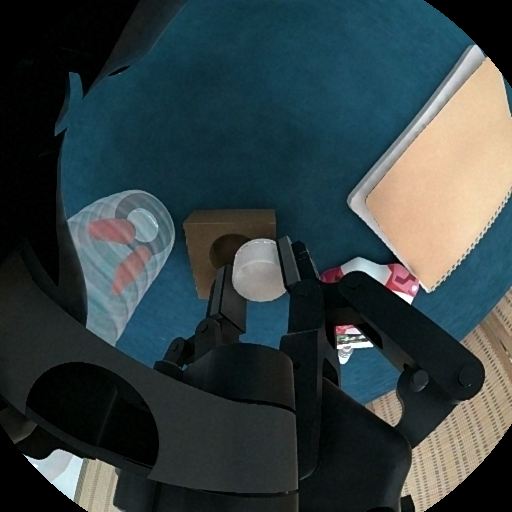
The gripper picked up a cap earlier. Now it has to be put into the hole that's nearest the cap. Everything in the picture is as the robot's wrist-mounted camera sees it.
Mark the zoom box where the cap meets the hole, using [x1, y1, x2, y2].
[150, 170, 350, 370]
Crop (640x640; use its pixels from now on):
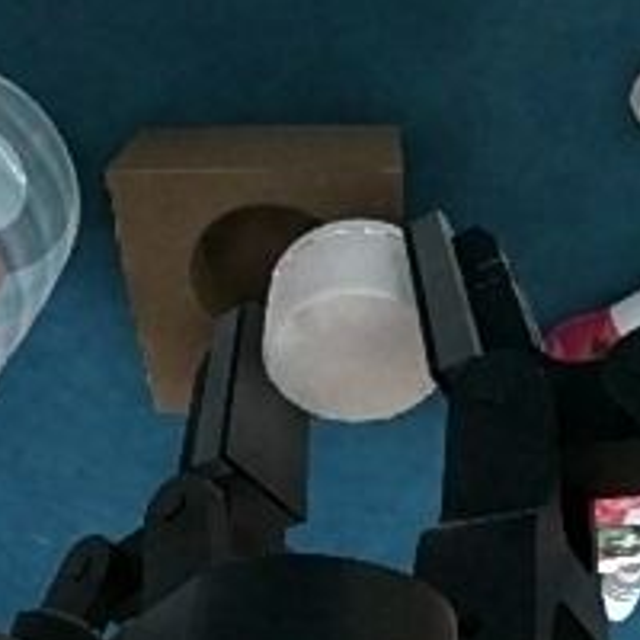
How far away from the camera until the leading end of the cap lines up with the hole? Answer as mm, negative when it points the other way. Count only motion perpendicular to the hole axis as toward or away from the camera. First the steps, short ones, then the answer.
Leading end at (355, 289), hole at (270, 277)
Gap along the axis ≈ 5.7 mm
Pushed straight in, it lands at (356, 274)
Its miss has a component of 15.9 px towards the camera
Scale that way ≈ 4.23 px/mm
Offset = 15.9 / 4.23 = 3.8 mm
Final answer: 3.8
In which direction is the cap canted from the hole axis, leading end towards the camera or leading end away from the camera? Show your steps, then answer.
If it were straight, the cap would be seen about 33° from end-on
It's seen about 38° from end-on
Its rear end leans 38 - 33 = 5° away from the camera, so its leading end points towards the camera
Final answer: Towards
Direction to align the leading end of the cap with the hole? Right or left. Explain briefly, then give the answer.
Leading end at (355, 289), hole at (270, 277)
Gap along the axis ≈ 5.7 mm
Pushed straight in, it lands at (356, 274)
Its miss has a component of 84.1 px right
Scale that way ≈ 5.01 px/mm
Offset = 84.1 / 5.01 = 16.8 mm
Final answer: Left
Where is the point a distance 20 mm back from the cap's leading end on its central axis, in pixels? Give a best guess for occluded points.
(358, 363)
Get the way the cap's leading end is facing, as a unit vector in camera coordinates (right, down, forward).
[-0.01, -0.60, 0.80]
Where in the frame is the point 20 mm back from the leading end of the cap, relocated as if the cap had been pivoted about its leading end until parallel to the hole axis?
(352, 355)
